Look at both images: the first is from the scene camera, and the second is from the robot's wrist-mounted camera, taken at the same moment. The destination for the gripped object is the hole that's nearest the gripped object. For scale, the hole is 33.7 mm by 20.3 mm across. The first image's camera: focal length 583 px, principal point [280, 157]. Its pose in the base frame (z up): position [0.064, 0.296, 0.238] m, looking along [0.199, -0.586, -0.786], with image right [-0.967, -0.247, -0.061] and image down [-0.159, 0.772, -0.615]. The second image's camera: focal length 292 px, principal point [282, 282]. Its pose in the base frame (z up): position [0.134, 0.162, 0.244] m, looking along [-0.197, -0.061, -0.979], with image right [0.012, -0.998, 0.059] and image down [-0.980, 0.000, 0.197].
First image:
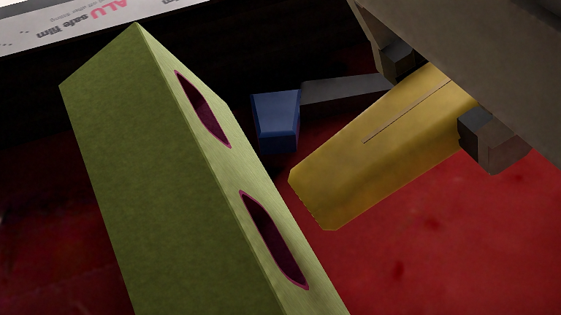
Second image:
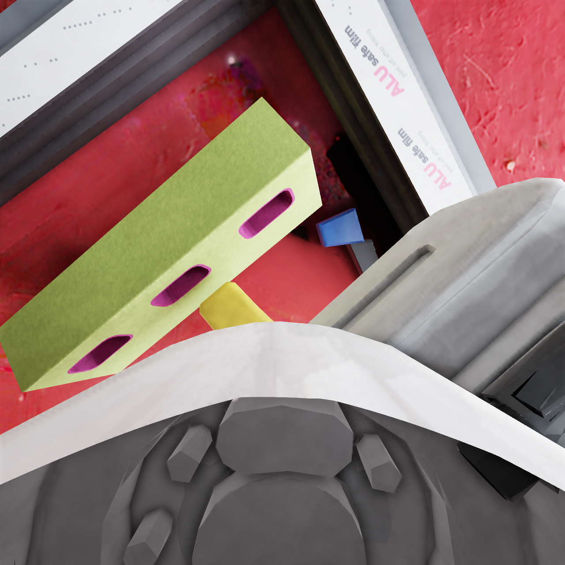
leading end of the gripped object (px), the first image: [304, 205]
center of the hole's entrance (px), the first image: [273, 238]
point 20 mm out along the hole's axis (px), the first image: [323, 201]
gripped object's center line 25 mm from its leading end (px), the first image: [364, 162]
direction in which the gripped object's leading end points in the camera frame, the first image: [-0.81, 0.58, -0.02]
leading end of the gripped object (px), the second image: [214, 294]
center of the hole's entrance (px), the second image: [181, 286]
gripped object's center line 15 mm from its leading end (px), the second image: [231, 312]
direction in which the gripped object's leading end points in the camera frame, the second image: [-0.67, -0.73, 0.11]
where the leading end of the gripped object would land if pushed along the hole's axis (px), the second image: [204, 278]
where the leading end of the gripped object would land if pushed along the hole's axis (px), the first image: [276, 225]
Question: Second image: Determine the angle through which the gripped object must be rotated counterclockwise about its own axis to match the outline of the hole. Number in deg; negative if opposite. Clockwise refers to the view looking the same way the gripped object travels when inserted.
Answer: 13.4
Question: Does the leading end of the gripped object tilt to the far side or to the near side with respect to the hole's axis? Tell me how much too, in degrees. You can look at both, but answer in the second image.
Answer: 6.9 deg to the near side
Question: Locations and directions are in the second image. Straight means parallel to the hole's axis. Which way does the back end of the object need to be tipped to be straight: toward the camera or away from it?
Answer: The back end needs to be tipped toward the camera.
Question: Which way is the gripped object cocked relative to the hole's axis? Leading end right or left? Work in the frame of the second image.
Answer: left
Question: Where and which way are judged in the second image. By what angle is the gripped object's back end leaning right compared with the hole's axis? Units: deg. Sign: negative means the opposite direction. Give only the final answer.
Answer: 6.5
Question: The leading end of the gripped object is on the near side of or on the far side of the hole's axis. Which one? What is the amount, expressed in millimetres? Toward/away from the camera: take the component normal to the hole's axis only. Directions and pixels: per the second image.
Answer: 8 mm to the far side
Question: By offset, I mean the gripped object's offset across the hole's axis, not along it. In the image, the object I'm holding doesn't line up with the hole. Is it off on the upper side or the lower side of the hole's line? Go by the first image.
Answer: upper
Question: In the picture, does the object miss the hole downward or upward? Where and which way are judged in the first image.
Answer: It misses upward in the picture.
